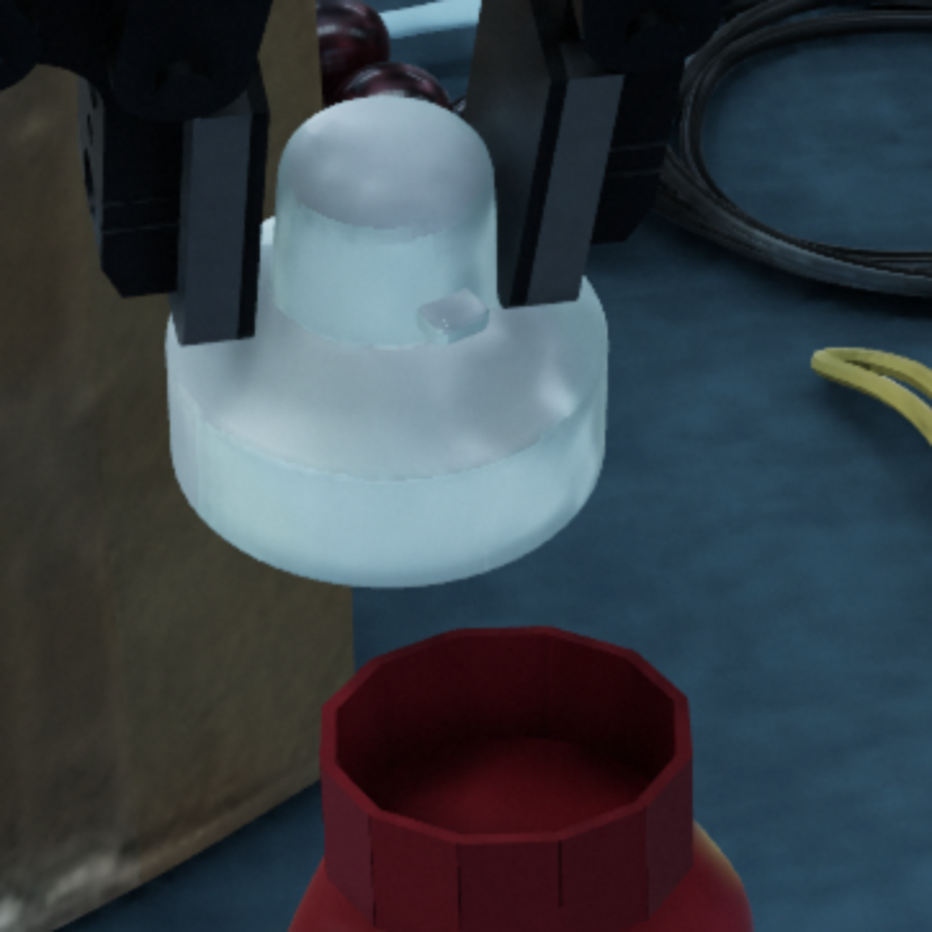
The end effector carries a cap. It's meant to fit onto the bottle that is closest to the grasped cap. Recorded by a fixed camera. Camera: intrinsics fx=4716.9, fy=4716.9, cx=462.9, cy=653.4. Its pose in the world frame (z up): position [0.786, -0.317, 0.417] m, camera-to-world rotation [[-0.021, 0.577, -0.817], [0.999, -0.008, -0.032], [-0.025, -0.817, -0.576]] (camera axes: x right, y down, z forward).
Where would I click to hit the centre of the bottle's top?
(505, 730)

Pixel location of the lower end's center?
(388, 444)

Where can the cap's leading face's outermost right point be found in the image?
(604, 442)

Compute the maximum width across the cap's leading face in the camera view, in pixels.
433

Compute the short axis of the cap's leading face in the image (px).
282

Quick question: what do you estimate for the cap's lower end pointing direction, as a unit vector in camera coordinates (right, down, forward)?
[0.00, 0.73, 0.69]

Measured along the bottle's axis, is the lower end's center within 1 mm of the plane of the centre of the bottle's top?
no

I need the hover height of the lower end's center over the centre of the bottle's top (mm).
18.2

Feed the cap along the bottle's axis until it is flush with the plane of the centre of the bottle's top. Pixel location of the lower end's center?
(394, 600)

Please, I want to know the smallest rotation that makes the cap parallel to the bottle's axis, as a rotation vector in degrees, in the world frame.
[2, -8, 0]

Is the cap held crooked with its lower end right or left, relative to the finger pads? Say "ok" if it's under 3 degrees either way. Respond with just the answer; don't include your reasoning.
ok

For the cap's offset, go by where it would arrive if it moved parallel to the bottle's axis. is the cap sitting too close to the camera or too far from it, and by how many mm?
too far from the camera, 22.5 mm

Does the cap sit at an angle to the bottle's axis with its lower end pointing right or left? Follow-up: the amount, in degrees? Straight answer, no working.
1 degree left

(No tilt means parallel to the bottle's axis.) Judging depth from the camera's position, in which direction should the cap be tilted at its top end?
Away from the camera's position

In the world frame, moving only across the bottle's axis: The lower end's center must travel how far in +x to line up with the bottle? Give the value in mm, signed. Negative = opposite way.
22.1

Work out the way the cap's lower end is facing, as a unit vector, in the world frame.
[-0.14, -0.03, -0.99]

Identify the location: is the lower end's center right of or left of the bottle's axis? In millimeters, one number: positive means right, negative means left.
-10.3

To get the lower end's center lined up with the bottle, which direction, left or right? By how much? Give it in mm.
10.3 mm right
